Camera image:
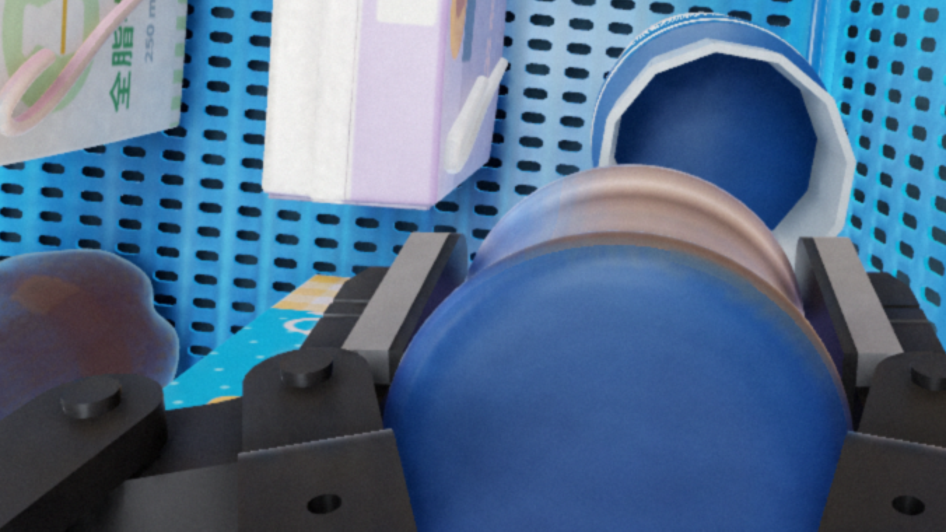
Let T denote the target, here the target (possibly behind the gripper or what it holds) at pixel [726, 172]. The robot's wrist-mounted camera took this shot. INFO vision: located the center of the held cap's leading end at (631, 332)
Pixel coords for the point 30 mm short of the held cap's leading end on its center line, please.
(620, 437)

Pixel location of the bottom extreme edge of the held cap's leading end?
(633, 490)

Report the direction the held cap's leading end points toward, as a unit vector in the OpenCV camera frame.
[-0.01, -0.21, 0.98]

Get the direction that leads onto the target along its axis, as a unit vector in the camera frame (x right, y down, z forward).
[-0.02, -0.10, 0.99]

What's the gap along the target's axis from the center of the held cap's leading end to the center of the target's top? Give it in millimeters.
Hard to tell when looking along the axis: roughly 19 to 37 mm. A side view would help.

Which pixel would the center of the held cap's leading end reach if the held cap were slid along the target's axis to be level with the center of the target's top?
(636, 288)

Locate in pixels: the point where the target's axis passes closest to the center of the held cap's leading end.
(736, 198)

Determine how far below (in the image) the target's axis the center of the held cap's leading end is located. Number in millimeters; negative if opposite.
18

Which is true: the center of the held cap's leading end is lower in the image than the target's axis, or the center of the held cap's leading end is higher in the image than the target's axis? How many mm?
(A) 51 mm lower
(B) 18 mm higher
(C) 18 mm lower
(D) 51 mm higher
C

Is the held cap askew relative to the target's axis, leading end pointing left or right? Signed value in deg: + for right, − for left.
1

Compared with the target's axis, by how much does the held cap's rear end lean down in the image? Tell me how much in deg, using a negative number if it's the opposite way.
6

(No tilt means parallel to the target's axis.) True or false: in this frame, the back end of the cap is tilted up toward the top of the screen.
False
